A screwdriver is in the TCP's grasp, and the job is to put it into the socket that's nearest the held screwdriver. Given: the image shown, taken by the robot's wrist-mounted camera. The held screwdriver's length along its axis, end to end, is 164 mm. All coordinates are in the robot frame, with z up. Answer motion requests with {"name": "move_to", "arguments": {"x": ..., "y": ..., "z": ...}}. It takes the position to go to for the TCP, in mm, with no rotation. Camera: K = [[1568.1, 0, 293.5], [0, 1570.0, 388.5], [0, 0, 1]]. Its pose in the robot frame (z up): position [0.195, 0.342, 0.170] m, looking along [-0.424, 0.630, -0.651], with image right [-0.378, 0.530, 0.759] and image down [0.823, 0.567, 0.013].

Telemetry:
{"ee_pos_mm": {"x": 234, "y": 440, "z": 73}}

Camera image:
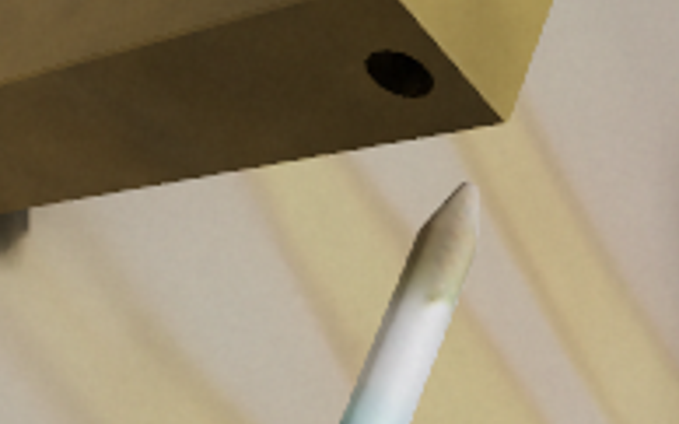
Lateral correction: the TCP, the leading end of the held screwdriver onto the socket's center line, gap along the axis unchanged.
{"name": "move_to", "arguments": {"x": 234, "y": 433, "z": 66}}
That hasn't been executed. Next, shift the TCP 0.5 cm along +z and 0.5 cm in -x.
{"name": "move_to", "arguments": {"x": 229, "y": 440, "z": 78}}
